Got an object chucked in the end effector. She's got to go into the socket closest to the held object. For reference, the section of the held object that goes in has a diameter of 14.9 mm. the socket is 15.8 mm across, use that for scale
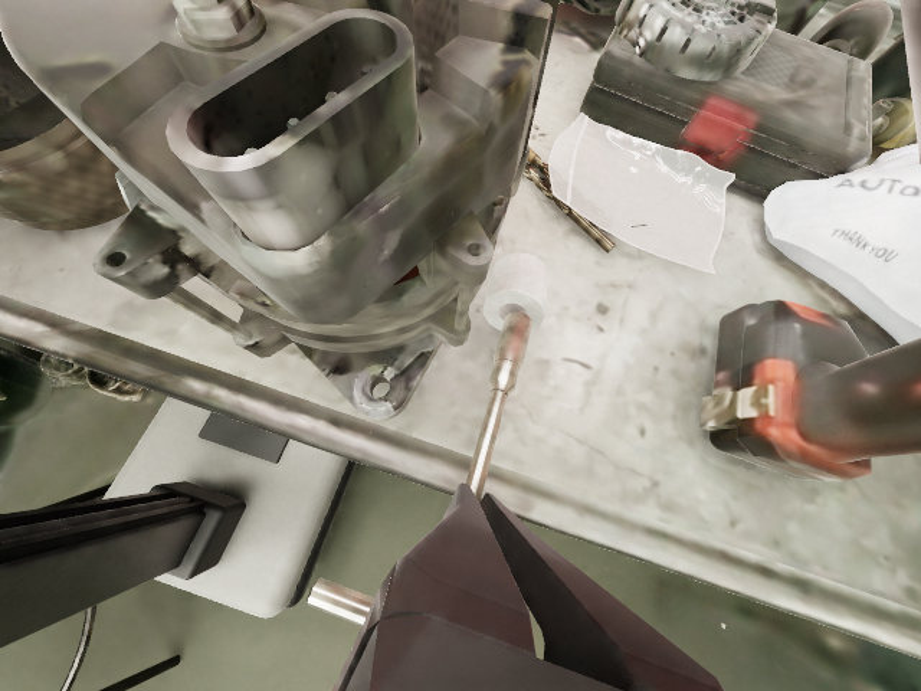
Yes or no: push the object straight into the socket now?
No. Tilt the object's rear end 4 degrees to the right, pivoting on its leading end. Shift the object 4.0 mm to the left and 2.5 mm away from the viewer. Then guide it straight in.
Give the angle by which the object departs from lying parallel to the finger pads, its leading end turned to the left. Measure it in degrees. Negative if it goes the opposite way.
0
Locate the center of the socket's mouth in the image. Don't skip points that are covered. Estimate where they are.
(512, 313)
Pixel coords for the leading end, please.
(518, 320)
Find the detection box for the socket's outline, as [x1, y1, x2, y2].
[498, 303, 527, 323]
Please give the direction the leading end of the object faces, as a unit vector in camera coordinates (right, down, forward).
[0.30, -0.77, 0.56]
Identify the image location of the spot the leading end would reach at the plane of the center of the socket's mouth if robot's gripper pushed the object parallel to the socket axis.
(520, 311)
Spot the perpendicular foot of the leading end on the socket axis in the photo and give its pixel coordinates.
(510, 322)
